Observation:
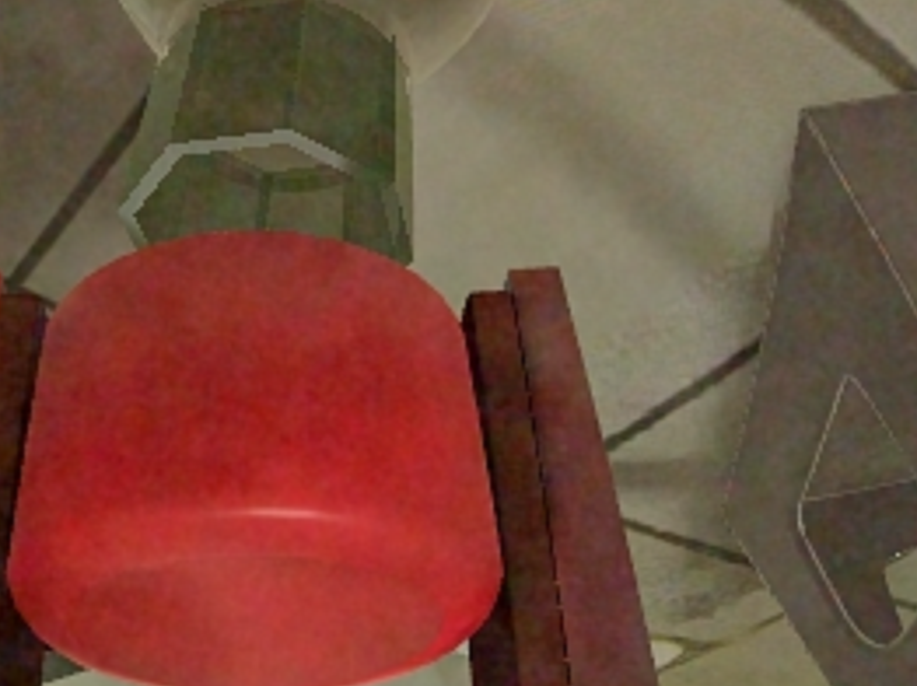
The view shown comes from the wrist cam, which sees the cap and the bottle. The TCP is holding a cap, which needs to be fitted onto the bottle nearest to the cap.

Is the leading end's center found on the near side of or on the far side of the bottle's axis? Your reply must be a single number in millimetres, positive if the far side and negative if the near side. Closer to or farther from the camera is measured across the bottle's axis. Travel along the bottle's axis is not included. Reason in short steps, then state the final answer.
Leading end at (253, 354), bottle at (265, 237)
Gap along the axis ≈ 14.6 mm
Pushed straight on, it lands at (270, 215)
Its miss has a component of 22.3 px to the near side
Scale that way ≈ 7.79 px/mm
Offset = 22.3 / 7.79 = 2.9 mm
Answer: -2.9

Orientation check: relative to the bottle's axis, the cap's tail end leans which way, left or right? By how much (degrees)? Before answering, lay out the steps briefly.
Leading end at (253, 354)
20 mm back along its center line: (255, 593)
If it were straight, that would be at (223, 596)
The difference has a component of 31.0 px right
At about 15.68 px/mm, that's 31.0 / 15.68 = 2.0 mm
Its tail end leans asin(2.0 / 20) = 6° that way, so its leading end points left
Answer: 6° right

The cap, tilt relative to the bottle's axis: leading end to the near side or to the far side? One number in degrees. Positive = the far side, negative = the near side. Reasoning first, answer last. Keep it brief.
Leading end at (253, 354)
20 mm back along its center line: (255, 593)
If it were straight, that would be at (223, 596)
The difference has a component of 4.6 px to the near side
At about 5.68 px/mm, that's 4.6 / 5.68 = 0.8 mm
Its tail end leans asin(0.8 / 20) = 2° that way, so its leading end points to the far side
Answer: +2
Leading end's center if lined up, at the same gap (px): (248, 375)
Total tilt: 6°
